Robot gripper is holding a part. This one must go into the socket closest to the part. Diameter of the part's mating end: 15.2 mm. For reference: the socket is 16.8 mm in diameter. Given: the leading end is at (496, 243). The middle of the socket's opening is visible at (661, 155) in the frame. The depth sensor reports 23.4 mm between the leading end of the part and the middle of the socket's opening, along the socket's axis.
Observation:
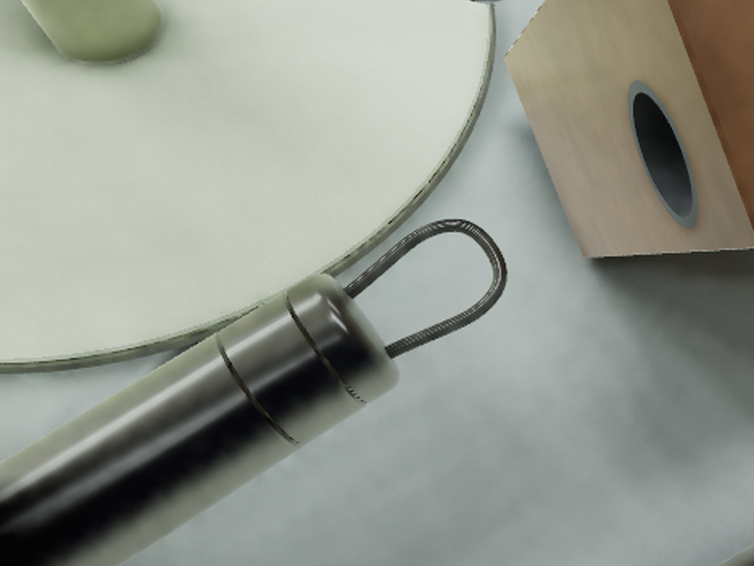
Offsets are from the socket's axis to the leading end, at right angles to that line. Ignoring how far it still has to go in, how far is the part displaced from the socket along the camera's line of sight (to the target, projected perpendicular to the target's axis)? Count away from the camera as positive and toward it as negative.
-3.4 mm

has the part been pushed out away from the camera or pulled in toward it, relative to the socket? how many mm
pulled in toward the camera, 3.4 mm

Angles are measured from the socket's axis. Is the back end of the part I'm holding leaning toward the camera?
No.

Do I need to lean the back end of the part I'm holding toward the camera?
Yes.

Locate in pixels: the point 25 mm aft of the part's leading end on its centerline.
(294, 369)

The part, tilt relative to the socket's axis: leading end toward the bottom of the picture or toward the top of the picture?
Up

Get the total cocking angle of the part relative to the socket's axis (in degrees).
13
